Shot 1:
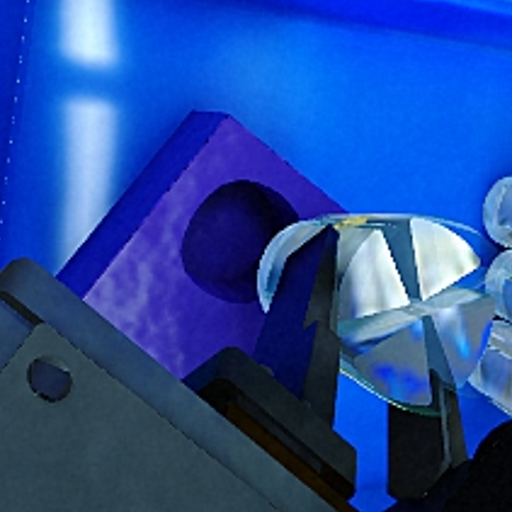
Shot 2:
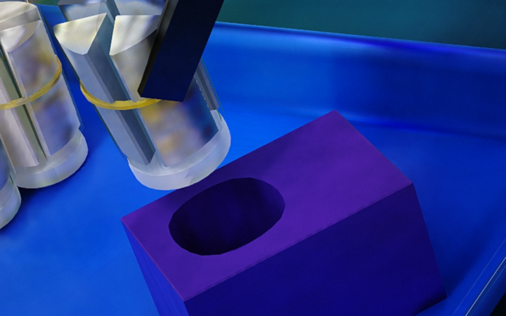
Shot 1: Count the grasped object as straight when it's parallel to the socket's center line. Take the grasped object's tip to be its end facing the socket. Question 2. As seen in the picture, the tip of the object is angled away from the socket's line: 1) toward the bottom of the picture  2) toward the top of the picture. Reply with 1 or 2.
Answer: 1
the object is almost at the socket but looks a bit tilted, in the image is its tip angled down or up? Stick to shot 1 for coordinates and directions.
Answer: its tip is angled down.
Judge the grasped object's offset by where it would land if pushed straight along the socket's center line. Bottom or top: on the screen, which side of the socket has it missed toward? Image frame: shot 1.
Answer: bottom
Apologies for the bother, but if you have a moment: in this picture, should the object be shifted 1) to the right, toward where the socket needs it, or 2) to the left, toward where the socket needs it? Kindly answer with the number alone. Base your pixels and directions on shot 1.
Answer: 2
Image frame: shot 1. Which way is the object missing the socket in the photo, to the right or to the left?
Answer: It's missing it to the right.
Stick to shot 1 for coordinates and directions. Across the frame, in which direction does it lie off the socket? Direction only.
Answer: right
